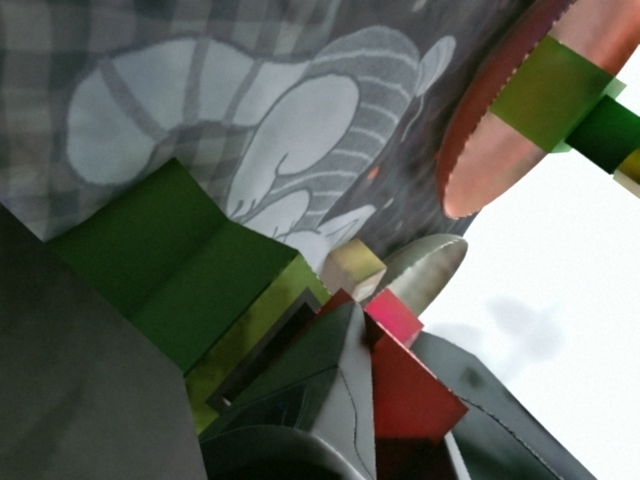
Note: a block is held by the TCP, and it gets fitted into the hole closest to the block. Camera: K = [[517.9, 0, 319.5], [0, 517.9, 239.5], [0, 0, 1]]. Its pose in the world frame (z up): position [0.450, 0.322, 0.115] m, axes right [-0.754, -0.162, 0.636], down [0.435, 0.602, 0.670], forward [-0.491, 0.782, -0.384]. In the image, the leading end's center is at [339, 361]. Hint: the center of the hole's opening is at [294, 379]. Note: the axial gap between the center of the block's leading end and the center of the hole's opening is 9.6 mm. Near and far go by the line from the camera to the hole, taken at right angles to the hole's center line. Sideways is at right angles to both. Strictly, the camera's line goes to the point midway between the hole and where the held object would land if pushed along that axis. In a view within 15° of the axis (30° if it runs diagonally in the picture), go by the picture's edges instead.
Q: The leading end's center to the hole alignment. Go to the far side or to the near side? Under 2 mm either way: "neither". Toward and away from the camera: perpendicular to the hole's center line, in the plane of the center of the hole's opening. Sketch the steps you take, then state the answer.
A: Leading end at [339, 361], hole at [294, 379]
Gap along the axis ≈ 9.6 mm
Pushed straight in, it lands at [317, 347]
Its miss has a component of 0.9 px to the far side
Scale that way ≈ 2.46 px/mm
Offset = 0.9 / 2.46 = 0.4 mm
Final answer: neither
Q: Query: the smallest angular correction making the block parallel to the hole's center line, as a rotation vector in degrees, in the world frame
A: [-10, -17, -11]
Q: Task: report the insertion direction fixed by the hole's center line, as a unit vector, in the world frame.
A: [0.00, 0.53, -0.85]
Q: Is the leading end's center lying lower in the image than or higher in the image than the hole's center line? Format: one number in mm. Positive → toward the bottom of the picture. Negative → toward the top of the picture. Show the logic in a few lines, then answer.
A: Leading end at [339, 361], hole at [294, 379]
Gap along the axis ≈ 9.6 mm
Pushed straight in, it lands at [317, 347]
Its miss has a component of 39.6 px toward the top of the picture
Scale that way ≈ 3.67 px/mm
Offset = 39.6 / 3.67 = 10.8 mm
Final answer: -10.8
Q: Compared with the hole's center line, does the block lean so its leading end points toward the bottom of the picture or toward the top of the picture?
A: Up
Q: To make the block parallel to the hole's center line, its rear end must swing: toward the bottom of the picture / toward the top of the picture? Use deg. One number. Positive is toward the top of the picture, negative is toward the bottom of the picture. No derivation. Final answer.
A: 13
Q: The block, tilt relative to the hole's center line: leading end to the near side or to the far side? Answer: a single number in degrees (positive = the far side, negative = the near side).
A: 19
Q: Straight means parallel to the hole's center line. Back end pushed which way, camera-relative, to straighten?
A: Away from the camera.
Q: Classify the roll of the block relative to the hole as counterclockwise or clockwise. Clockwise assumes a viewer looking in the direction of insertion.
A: Counterclockwise
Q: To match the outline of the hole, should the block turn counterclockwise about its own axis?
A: No
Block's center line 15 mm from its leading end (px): [359, 389]
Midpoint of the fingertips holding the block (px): [373, 355]
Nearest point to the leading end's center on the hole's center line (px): [315, 396]
